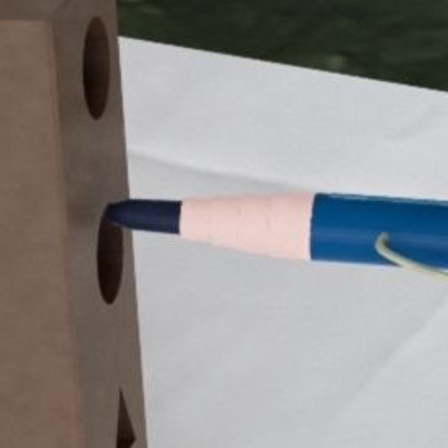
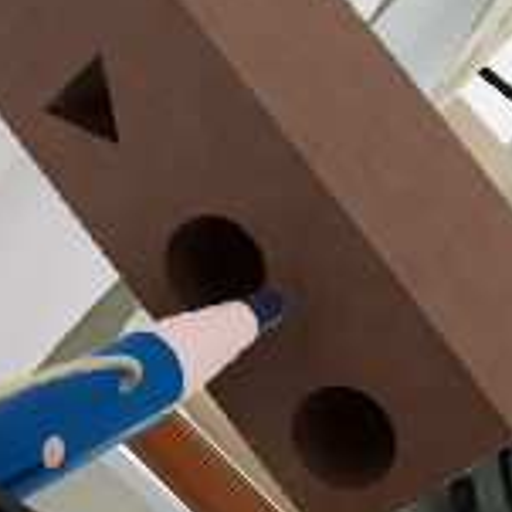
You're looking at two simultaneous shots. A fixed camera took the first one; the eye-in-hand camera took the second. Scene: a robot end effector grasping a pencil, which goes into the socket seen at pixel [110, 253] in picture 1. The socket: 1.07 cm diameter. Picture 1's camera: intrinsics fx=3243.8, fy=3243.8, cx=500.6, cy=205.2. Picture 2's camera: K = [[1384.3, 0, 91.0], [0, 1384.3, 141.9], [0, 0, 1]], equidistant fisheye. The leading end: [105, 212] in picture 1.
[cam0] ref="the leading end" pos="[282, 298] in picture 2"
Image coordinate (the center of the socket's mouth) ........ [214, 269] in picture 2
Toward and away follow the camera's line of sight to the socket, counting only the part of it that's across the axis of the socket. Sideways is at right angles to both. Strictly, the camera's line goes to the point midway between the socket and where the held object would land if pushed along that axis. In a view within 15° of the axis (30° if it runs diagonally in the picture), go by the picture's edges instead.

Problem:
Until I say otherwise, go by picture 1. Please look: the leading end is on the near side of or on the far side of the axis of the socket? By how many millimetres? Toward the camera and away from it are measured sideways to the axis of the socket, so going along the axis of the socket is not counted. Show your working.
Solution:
Picture 1: leading end at [105, 212], socket at [110, 253]
Picture 2: leading end at [282, 298], socket at [214, 269]
Let g be the gap along the axis, d the offset away from picture 1's camera, and s the offset downward in picture 1
s ≈ -4.2 mm
In picture 1 it looks -0.6 mm out along the axis: 0.97 g + 0.26 d = -0.6
In picture 2 it looks -3.8 mm out along the axis: 0.52 g + 0.83 d - 0.21 s = -3.8
Solving: g = 1.1 mm, d = -6.3 mm
Final answer: near side, 6.3 mm
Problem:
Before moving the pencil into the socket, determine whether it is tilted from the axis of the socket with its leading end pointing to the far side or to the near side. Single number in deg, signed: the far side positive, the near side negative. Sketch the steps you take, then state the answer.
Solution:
If it were straight, the pencil would be seen about 75° from end-on
It's seen about 80° from end-on
Its rear end leans 80 - 75 = 5° to the far side, so its leading end points to the near side
Final answer: -5
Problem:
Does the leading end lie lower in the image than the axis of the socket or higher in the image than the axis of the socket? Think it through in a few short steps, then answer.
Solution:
Leading end at [105, 212], socket at [110, 253]
Gap along the axis ≈ 1.1 mm
Pushed straight in, it lands at [94, 212]
Its miss has a component of 41.1 px toward the top of the picture
Scale that way ≈ 9.71 px/mm
Offset = 41.1 / 9.71 = 4.2 mm
Final answer: higher
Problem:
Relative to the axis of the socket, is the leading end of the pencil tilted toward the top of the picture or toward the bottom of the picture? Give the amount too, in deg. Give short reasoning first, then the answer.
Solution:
Leading end at [105, 212]
30 mm back along its center line: [398, 232]
If it were straight, that would be at [395, 216]
The difference has a component of 16.0 px toward the bottom of the picture
At about 9.89 px/mm, that's 16.0 / 9.89 = 1.6 mm
Its rear end leans asin(1.6 / 30) = 3° that way, so its leading end points toward the top of the picture
Final answer: up, 3 degrees
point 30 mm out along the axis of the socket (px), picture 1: [394, 258]
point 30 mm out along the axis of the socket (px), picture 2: [41, 379]
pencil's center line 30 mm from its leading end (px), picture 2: [82, 407]
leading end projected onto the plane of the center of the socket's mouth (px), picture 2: [286, 295]
